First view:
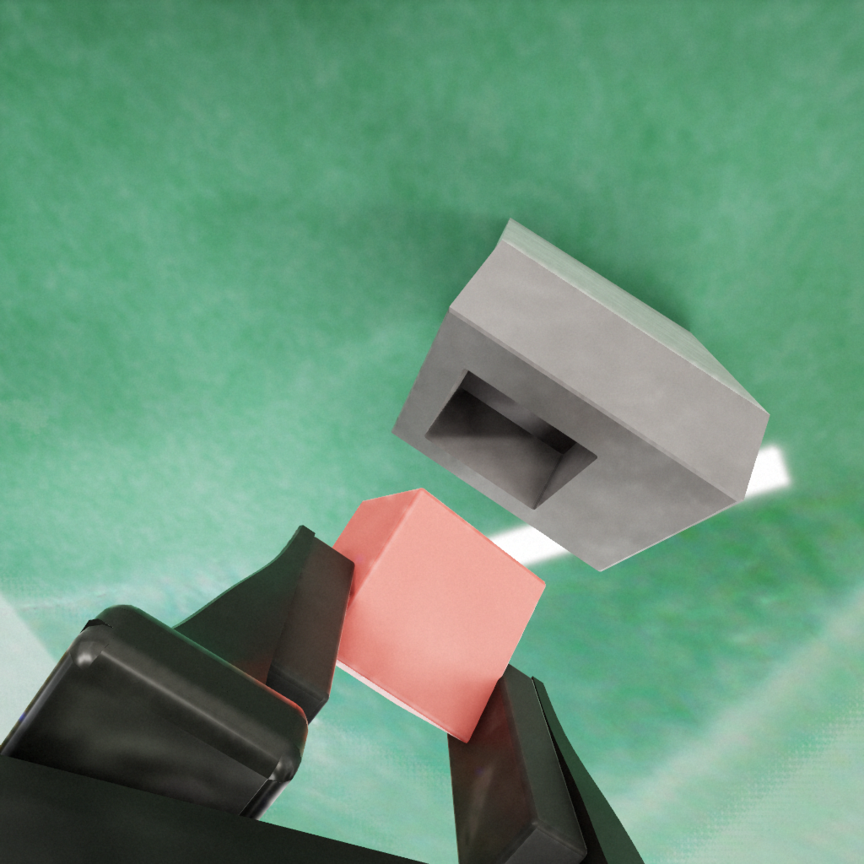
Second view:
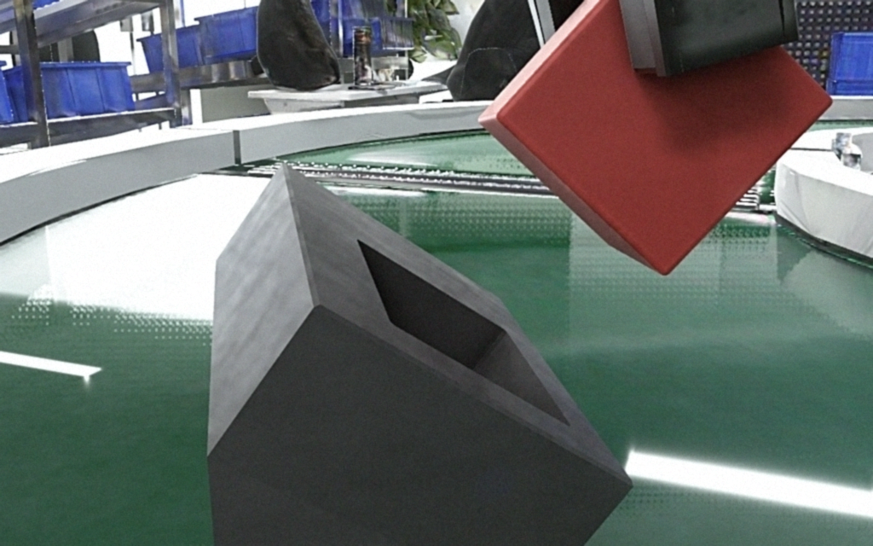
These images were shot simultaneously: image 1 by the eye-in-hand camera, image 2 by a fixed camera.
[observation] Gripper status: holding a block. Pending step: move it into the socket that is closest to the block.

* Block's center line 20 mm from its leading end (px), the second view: (644, 101)
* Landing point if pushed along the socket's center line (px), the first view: (503, 447)
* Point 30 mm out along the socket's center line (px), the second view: (564, 186)
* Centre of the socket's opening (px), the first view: (502, 445)
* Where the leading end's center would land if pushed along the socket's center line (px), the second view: (458, 327)
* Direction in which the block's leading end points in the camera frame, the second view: [-0.67, 0.73, 0.10]
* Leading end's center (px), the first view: (448, 538)
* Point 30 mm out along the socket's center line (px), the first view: (445, 540)
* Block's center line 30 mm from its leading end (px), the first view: (379, 658)
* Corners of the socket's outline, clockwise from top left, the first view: (463, 367), (599, 456), (533, 510), (423, 436)
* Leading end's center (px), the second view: (560, 191)
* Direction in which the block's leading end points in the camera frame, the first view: [0.49, -0.78, 0.39]
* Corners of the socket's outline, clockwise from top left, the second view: (356, 238), (505, 330), (573, 428), (390, 323)
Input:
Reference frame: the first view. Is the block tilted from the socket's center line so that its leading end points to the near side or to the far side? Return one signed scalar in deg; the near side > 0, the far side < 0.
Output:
7.7
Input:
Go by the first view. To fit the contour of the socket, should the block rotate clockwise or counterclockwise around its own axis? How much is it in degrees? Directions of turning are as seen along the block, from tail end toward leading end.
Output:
Counterclockwise, 16.8°
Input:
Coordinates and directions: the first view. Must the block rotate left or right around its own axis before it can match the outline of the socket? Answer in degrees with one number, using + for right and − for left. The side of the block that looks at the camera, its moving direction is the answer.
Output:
-16.8
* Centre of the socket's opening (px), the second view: (457, 327)
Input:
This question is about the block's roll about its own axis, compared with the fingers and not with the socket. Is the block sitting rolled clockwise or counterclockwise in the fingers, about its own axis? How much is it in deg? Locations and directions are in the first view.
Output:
Clockwise, 6.6°
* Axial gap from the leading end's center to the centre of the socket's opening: 29 mm
